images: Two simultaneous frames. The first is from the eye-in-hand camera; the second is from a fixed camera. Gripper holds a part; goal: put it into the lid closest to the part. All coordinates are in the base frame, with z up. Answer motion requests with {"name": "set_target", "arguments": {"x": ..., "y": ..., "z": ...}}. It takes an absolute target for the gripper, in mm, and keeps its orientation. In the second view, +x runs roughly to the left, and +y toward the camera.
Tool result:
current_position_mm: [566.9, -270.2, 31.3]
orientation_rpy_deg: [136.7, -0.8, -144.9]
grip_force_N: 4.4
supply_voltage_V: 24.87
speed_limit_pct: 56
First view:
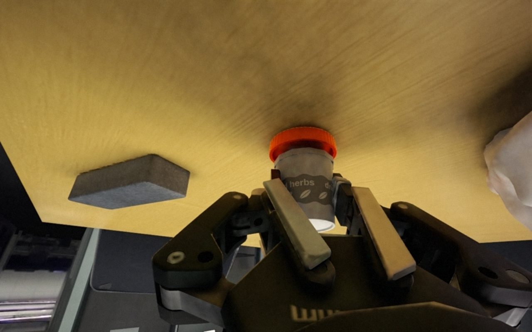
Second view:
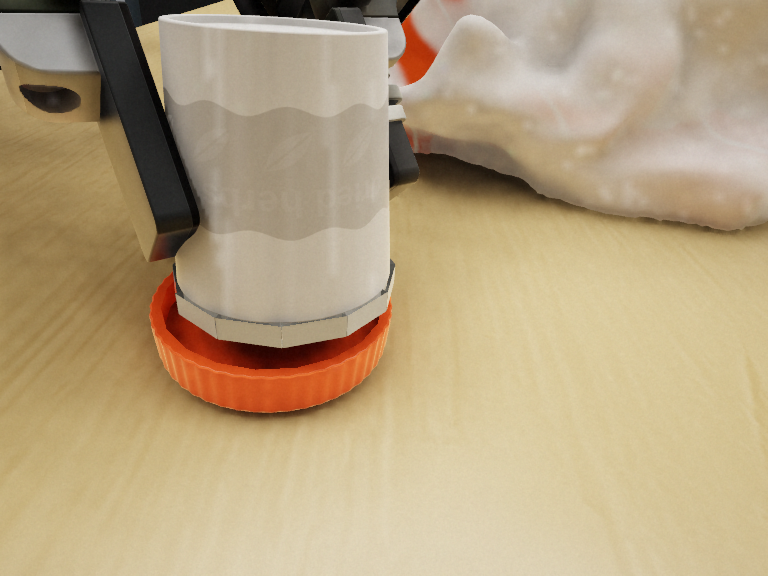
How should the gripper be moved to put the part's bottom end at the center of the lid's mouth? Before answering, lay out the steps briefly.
Now at [566.9, -270.2, 31.3]
Move by [2.8, -1.8, -4.9]
x: 566.9 + 2.8 = 569.7
y: -270.2 - 1.8 = -272.0
z: 31.3 - 4.9 = 26.4
So: {"name": "set_target", "arguments": {"x": 569.7, "y": -272.0, "z": 26.4}}
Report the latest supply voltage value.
24.87 V
